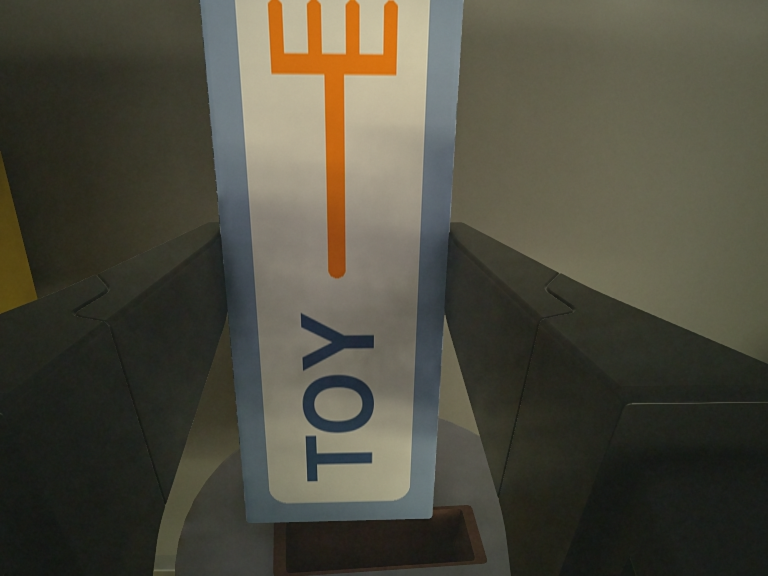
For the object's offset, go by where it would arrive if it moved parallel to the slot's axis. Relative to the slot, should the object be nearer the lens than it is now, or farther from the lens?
Farther
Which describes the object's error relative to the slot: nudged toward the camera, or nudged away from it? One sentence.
It's nudged toward the camera.
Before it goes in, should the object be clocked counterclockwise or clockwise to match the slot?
counterclockwise
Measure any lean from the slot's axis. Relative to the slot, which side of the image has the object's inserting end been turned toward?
Right
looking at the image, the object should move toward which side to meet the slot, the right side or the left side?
the right side
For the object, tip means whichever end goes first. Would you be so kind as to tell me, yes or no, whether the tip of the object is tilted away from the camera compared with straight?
No
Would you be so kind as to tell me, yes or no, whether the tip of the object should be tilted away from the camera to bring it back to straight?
Yes
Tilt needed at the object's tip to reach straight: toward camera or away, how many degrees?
Away, 8°
